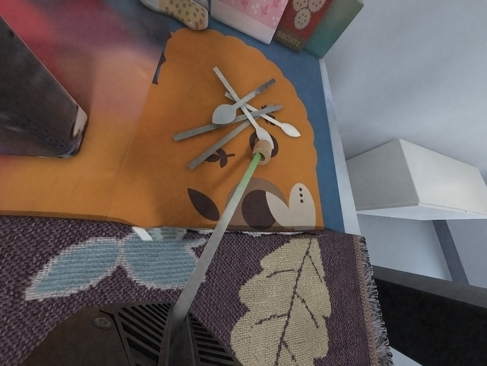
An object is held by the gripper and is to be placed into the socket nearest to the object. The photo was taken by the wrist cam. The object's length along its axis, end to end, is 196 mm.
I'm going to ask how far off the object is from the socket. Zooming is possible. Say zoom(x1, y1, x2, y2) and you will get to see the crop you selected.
zoom(210, 90, 310, 190)
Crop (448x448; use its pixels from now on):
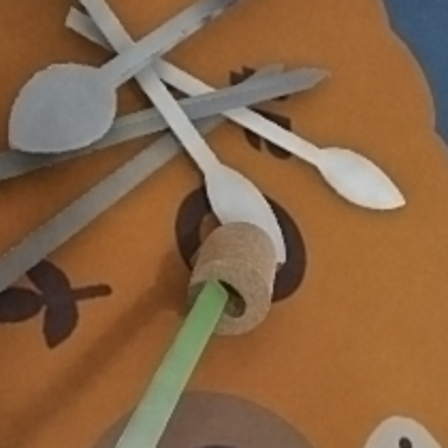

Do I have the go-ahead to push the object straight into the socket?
Not yet. Tilt the object's back end 5° to the right and 6° toward the viewer, pivoting on its leading end. Move the object 3.6 mm to the right and 3.4 mm away from the viewer. Then slide it straight in.
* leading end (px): (218, 288)
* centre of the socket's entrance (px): (227, 298)
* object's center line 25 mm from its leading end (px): (195, 333)
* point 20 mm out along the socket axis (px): (219, 330)
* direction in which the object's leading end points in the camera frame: [0.33, -0.64, 0.70]
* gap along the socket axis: 1.4 mm
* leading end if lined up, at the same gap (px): (227, 300)
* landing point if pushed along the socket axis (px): (219, 286)
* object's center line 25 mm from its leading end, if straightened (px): (206, 327)
